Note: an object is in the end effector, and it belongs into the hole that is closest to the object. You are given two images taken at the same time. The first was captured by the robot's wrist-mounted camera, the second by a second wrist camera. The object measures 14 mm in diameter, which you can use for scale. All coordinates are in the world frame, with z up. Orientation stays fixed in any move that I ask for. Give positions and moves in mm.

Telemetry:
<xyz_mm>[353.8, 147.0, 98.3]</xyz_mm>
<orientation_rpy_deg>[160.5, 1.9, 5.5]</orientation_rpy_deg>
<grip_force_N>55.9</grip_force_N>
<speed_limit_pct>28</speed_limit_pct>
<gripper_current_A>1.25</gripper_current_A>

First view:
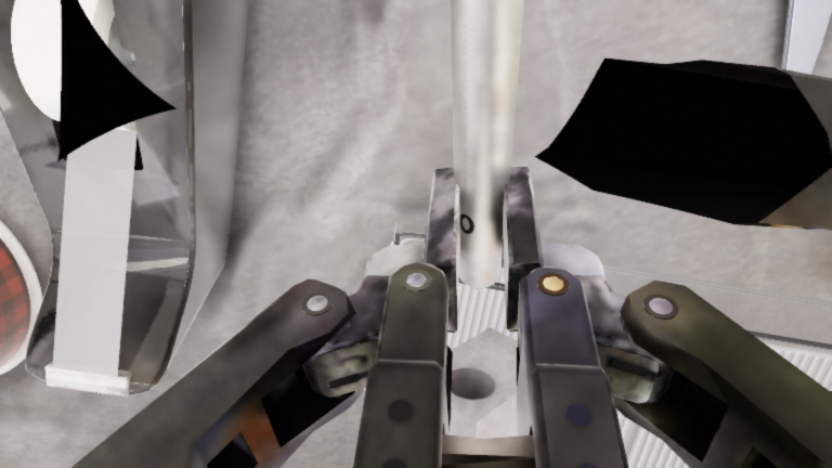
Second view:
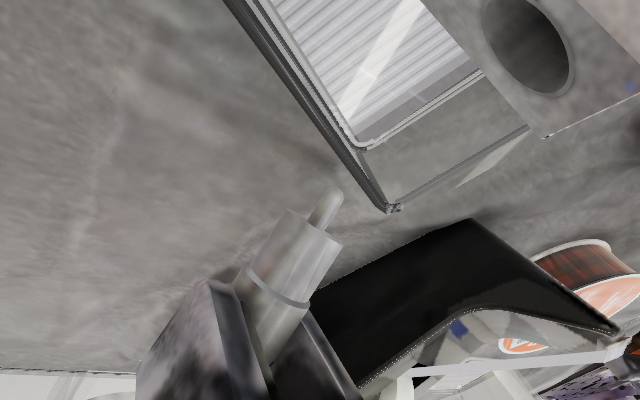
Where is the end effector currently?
[353.8, 147.0, 98.3]
